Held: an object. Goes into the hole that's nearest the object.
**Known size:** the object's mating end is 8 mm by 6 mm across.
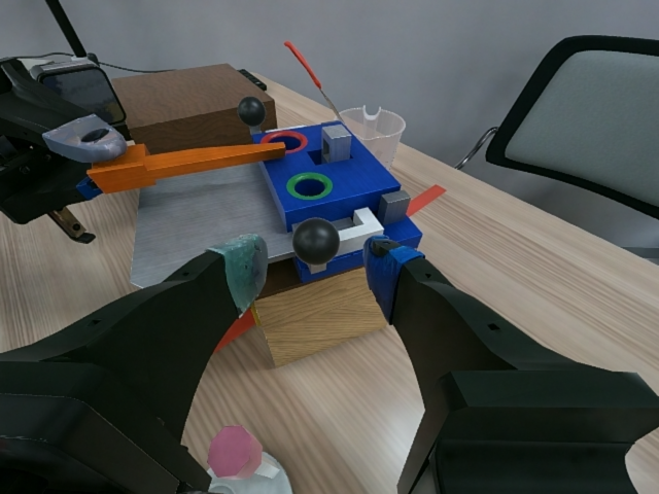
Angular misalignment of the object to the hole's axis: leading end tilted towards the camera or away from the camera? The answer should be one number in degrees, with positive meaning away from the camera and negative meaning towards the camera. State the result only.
1

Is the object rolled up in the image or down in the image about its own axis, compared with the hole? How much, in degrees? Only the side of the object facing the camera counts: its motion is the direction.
Unclear from this view: somewhere between 1° down and 38° down. I'd look again from closer, or from another side.

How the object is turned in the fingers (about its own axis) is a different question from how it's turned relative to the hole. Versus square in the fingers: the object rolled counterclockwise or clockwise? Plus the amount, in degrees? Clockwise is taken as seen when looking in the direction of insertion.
Unclear from this view: somewhere between 24° clockwise and 12° counterclockwise. A closer look or another angle would help.

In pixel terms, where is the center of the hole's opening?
[326, 150]

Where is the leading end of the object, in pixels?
[284, 149]

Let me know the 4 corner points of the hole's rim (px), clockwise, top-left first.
[323, 138], [329, 145], [328, 161], [323, 154]

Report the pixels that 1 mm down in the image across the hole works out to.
1.6

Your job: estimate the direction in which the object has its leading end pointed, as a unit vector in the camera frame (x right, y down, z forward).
[0.92, -0.26, 0.28]

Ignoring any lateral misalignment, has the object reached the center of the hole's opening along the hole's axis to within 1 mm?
no

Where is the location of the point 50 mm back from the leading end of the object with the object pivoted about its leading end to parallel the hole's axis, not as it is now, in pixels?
[202, 163]

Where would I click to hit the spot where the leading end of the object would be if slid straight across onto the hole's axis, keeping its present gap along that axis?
[287, 157]

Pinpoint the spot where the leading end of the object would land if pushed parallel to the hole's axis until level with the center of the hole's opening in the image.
[323, 143]
